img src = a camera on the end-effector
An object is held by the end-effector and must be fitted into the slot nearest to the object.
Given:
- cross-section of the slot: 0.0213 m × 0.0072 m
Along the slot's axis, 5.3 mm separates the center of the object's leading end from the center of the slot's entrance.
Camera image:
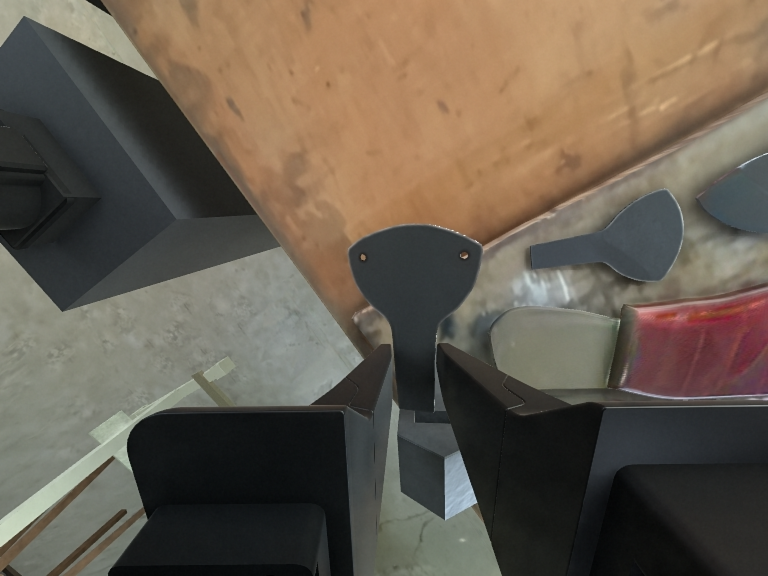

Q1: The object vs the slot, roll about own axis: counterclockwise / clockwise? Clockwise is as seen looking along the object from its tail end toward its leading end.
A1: Clockwise
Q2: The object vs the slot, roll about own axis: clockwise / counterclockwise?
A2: Clockwise
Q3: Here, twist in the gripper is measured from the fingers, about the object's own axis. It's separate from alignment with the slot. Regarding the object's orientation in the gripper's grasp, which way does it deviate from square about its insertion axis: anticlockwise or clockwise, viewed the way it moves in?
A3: Clockwise
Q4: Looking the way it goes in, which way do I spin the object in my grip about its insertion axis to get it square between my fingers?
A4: Counterclockwise
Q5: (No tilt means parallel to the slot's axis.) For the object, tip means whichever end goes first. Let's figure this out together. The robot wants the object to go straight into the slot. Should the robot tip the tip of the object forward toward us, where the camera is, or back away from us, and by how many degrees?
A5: Back away from us, 5 degrees.
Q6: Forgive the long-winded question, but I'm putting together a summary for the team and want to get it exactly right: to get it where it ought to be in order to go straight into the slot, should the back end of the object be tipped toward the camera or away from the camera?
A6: Toward
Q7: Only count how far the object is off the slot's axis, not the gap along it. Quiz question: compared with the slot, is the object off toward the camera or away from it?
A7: Toward it
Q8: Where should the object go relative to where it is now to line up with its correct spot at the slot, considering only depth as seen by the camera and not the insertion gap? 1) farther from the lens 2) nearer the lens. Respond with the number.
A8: 1
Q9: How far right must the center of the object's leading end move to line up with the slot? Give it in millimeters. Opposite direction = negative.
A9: 9.6
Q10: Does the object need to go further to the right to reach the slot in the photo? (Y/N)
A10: Y
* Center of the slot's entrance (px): (440, 416)
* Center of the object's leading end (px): (416, 410)
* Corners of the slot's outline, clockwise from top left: (414, 410), (465, 411), (468, 424), (414, 422)
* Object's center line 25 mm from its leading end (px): (414, 352)
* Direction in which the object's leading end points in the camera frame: [0.06, 0.98, 0.20]
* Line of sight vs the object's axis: 55°
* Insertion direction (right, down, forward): [0.07, 0.96, 0.27]
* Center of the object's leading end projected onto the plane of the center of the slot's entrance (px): (416, 421)
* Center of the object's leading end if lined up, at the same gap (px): (440, 406)
